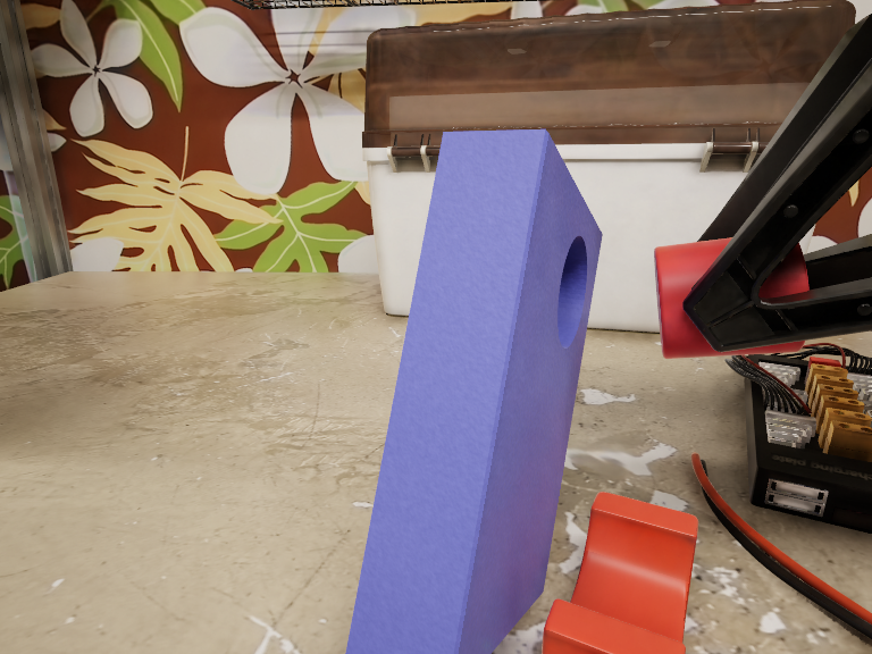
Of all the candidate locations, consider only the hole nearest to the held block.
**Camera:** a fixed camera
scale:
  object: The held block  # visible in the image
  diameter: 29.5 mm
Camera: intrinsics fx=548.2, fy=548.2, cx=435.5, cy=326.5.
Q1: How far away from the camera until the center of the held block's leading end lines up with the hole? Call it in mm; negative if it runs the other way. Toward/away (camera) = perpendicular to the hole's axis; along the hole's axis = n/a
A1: 0.4

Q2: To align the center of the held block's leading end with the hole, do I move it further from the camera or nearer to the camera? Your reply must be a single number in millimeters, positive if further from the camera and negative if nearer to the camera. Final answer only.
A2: 0.4

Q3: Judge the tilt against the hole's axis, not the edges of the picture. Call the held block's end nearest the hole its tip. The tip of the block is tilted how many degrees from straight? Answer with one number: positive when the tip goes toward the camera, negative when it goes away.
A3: +6°

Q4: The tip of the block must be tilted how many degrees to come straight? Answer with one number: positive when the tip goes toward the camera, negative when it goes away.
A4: -6°

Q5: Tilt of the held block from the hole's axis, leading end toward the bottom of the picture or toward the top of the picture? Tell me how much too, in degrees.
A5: down, 12°

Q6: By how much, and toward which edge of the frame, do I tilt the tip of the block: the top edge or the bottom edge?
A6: 12° toward the top edge

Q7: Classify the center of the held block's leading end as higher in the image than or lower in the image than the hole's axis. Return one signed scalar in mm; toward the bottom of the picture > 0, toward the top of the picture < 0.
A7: 0.3

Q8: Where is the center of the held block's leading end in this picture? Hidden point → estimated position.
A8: (658, 303)

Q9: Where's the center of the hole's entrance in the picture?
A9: (573, 292)

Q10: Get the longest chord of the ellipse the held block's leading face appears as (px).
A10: 112 px

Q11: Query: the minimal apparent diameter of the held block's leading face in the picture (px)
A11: 3 px

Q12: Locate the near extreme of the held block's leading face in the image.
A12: (659, 302)

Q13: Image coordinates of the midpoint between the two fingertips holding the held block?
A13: (694, 314)

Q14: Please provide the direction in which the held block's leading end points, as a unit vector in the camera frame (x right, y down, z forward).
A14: [-0.93, 0.08, 0.36]

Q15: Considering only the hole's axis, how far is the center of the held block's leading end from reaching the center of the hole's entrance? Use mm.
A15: 22.5 mm

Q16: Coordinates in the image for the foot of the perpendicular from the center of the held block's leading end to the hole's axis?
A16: (658, 301)

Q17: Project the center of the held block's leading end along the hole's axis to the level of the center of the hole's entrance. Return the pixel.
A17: (573, 293)

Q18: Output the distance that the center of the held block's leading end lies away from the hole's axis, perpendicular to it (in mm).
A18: 0.5 mm
